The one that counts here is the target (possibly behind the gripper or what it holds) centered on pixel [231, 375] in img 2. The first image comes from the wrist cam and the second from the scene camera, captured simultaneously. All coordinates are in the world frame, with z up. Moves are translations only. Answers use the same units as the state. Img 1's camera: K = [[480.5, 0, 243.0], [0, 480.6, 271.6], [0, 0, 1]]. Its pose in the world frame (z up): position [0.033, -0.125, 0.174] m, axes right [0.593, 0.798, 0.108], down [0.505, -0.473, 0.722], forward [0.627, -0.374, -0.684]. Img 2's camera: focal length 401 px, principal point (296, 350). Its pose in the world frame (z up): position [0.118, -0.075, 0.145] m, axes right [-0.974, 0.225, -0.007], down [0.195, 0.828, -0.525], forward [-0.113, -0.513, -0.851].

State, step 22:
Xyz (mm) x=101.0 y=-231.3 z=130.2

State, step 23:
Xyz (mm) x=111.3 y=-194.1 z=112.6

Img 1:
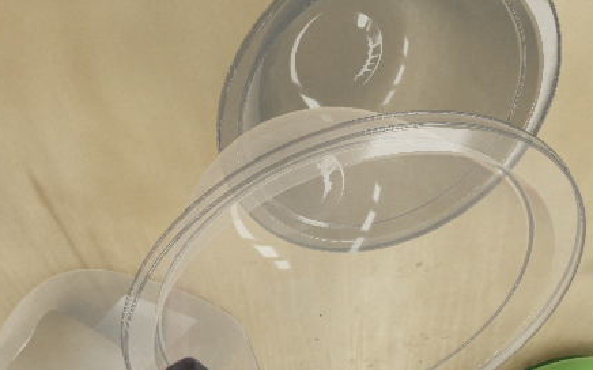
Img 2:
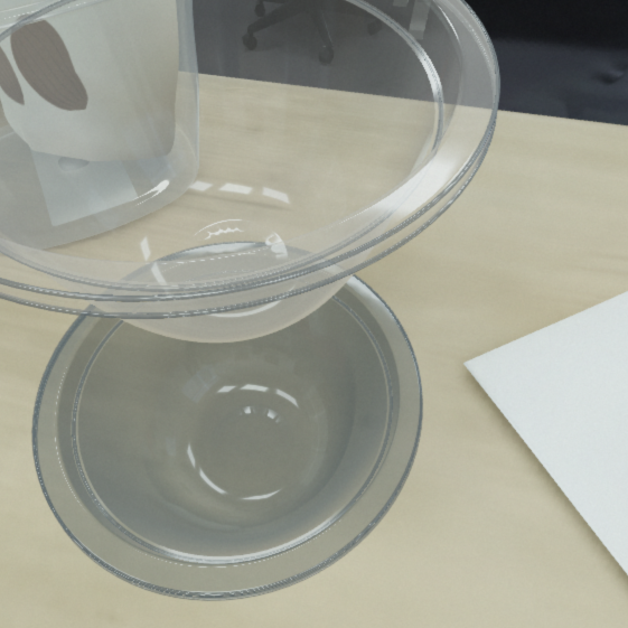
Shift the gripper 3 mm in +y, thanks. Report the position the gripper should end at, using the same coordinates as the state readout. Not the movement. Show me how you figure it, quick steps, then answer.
Now at x=111.3 y=-194.1 z=112.6
Move by x=0.0 y=3.0 z=0.0
x: 111.3 + 0.0 = 111.3
y: -194.1 + 3.0 = -191.1
z: 112.6 + 0.0 = 112.6
So: x=111.3 y=-191.1 z=112.6
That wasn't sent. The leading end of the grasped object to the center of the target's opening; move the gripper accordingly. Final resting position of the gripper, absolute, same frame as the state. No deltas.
x=117.5 y=-163.9 z=104.1
